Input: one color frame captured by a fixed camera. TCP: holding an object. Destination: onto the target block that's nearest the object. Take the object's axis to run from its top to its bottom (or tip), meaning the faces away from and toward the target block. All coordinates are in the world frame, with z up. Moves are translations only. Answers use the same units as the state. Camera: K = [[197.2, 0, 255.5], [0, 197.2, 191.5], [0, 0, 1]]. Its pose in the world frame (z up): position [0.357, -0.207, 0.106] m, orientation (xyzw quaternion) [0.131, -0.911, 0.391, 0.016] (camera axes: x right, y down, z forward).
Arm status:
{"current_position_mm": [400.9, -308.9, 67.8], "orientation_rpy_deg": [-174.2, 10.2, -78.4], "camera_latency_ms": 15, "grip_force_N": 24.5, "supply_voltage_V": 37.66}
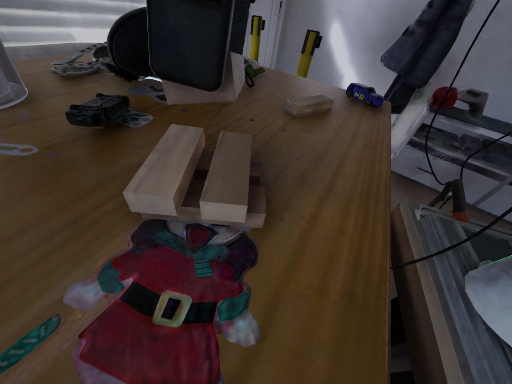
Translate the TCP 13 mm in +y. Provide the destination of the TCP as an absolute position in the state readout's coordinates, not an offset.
[400.9, -295.9, 67.8]

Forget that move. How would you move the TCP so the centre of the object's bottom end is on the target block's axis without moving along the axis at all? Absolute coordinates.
[391.2, -306.6, 67.8]

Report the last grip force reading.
24.5 N
